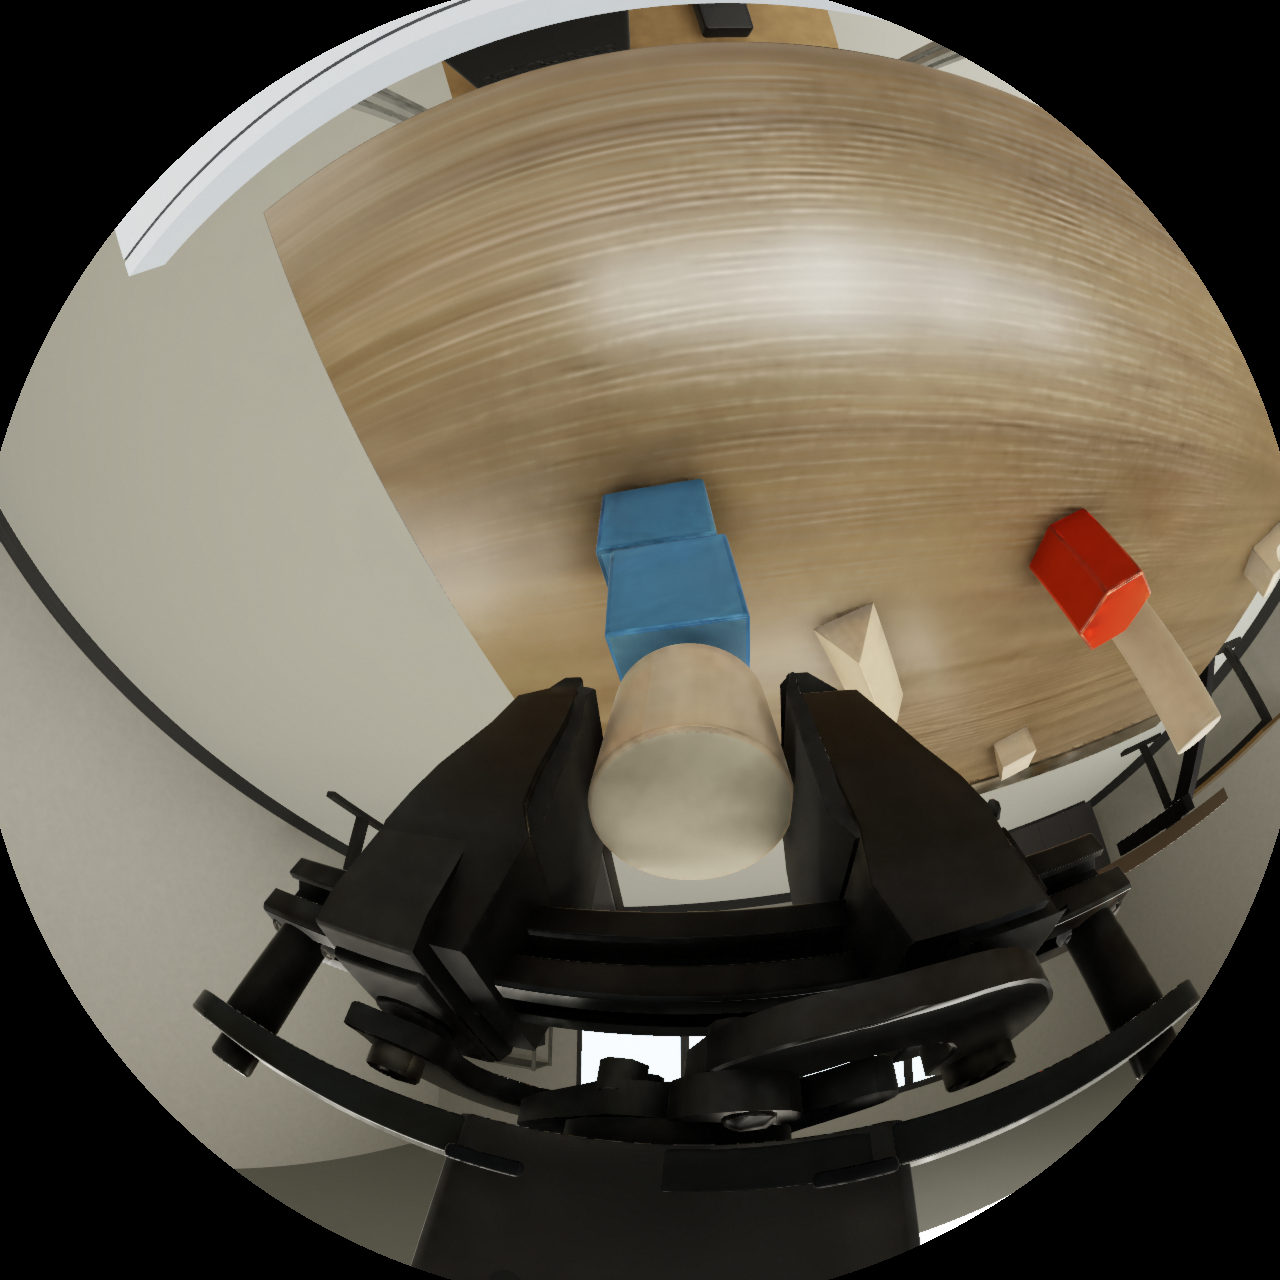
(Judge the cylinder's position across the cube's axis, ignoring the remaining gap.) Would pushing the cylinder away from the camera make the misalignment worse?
No
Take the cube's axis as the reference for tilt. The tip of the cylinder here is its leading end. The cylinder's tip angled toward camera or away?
away
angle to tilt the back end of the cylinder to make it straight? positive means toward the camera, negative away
-27°
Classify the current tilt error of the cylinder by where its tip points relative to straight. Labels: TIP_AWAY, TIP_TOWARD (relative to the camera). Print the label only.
TIP_AWAY
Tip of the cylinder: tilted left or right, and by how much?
Right by 2°
